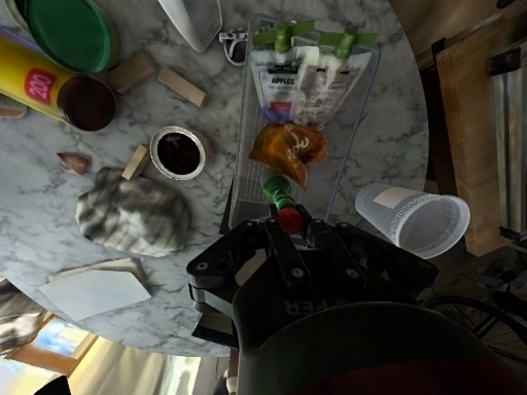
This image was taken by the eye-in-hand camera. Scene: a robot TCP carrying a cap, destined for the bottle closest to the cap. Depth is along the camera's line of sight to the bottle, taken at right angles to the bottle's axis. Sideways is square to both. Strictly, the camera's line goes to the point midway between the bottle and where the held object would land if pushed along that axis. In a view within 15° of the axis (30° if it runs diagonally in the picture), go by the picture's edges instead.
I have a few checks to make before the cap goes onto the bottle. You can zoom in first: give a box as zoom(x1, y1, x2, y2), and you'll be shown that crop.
zoom(230, 160, 340, 270)
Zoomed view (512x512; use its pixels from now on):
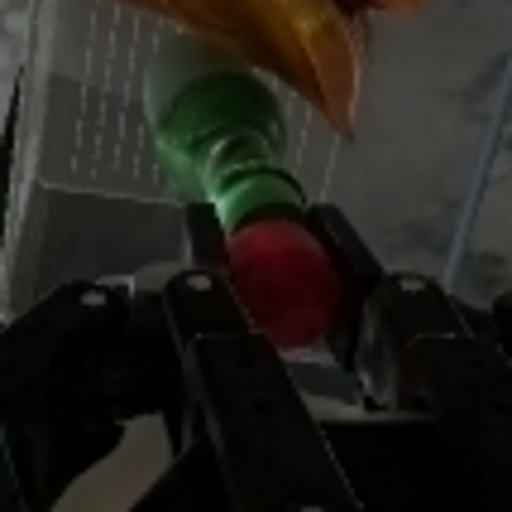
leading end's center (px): (269, 271)
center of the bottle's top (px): (273, 242)
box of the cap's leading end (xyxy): [214, 220, 323, 320]
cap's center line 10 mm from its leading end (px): (279, 294)
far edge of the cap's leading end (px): (290, 315)
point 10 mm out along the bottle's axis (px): (283, 260)
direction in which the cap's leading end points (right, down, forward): [-0.06, -0.33, 0.94]
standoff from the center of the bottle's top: 1.72 cm
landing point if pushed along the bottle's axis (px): (254, 238)
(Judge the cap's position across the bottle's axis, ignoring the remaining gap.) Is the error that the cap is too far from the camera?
No
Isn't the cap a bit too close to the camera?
Yes
